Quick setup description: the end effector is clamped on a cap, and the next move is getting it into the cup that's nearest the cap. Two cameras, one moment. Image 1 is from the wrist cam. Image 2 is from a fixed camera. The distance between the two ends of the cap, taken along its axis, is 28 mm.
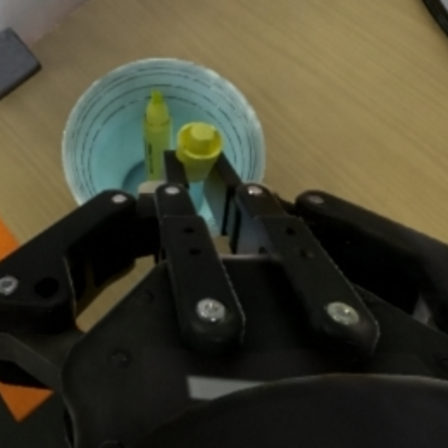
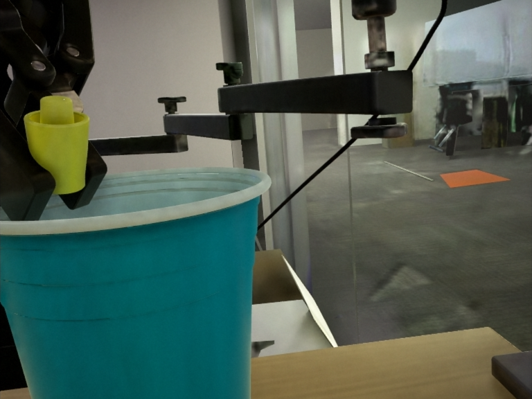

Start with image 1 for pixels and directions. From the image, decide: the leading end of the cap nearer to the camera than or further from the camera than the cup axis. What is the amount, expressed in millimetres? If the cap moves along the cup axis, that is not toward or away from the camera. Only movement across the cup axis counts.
Nearer, 10.5 mm
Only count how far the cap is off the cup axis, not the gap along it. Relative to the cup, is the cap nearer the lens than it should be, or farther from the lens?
Nearer
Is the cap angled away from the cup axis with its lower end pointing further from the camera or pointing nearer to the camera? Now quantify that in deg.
Nearer, 16.4°
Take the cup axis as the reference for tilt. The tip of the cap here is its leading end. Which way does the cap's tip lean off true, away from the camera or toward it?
Toward
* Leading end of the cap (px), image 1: (192, 168)
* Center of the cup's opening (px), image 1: (160, 145)
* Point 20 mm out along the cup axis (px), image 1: (160, 129)
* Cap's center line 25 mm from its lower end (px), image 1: (201, 135)
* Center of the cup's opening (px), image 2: (123, 188)
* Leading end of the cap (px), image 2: (60, 185)
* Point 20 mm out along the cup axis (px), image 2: (115, 127)
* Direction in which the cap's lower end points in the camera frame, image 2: [-0.10, 0.91, 0.40]
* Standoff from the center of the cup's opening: 3.3 mm
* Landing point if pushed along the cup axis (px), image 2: (62, 195)
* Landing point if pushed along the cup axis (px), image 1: (191, 170)
